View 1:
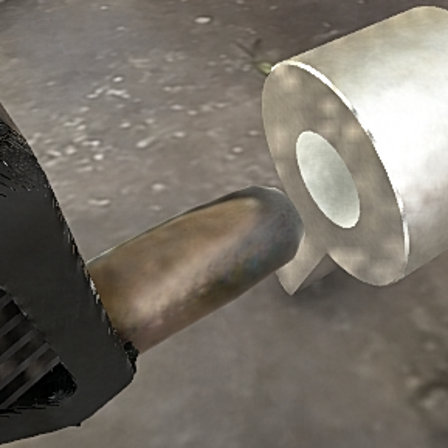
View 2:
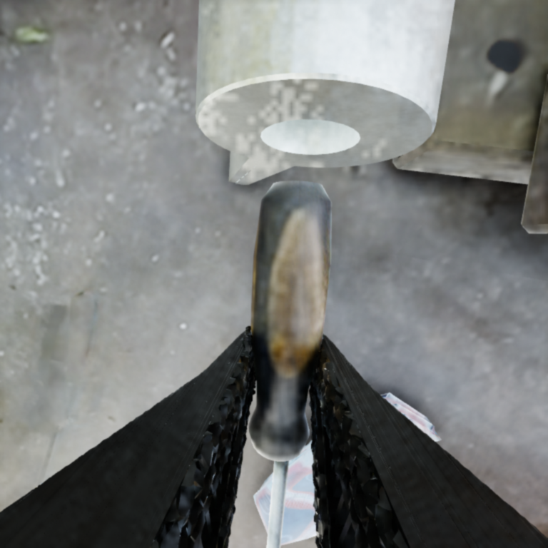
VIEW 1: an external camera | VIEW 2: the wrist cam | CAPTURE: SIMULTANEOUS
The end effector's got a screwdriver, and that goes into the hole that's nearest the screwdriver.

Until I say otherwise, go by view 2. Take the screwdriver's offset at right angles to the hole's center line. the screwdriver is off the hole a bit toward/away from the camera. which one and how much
away, 6 mm
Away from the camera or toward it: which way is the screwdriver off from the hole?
away
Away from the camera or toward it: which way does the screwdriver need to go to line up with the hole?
toward
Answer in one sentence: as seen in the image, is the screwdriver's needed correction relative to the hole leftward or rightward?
Its needed correction is rightward.
